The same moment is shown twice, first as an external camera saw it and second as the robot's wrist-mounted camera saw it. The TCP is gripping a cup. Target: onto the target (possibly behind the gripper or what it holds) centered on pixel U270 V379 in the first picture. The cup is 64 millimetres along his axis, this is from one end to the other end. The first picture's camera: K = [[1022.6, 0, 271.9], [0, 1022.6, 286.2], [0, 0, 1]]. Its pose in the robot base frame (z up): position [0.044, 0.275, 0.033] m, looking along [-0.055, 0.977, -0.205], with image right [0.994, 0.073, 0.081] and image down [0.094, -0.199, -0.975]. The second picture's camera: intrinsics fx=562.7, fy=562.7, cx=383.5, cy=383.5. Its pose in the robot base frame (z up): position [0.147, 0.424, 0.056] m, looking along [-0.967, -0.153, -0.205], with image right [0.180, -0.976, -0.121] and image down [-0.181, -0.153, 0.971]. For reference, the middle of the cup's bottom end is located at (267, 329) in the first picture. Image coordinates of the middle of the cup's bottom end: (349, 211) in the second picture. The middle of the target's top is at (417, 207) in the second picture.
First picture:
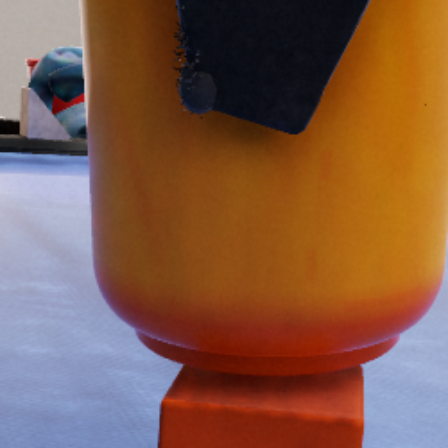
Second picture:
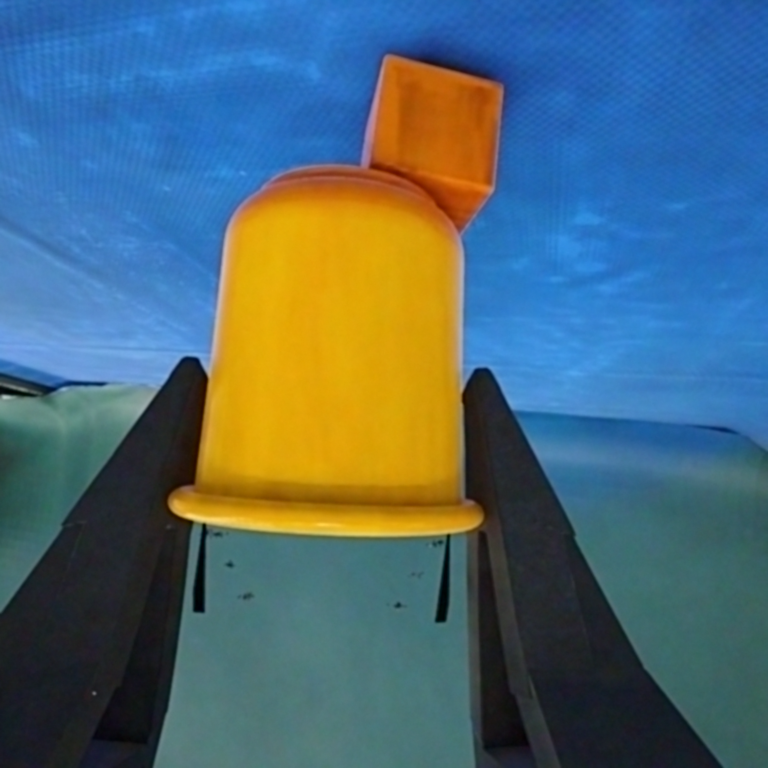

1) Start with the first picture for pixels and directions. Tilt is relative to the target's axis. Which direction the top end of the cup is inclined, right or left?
It is inclined to the left.
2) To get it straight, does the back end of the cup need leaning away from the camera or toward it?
Away from the camera
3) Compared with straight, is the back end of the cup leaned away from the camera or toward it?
Toward the camera
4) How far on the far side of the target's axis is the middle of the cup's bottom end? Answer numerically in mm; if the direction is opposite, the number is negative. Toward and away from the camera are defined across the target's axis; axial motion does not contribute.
+14.6
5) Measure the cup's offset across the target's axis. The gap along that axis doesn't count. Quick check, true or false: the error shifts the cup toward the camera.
False
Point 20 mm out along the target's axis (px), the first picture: (283, 228)
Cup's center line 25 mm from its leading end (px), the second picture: (341, 324)
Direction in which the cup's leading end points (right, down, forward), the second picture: [0.05, -0.99, 0.14]
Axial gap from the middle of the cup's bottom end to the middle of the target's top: 3.0 mm
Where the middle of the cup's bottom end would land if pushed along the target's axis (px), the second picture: (350, 198)
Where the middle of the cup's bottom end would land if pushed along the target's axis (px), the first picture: (265, 349)
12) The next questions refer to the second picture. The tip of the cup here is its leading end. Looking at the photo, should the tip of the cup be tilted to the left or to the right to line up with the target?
To the right.
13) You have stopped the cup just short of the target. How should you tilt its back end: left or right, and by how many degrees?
Left, 4.1°
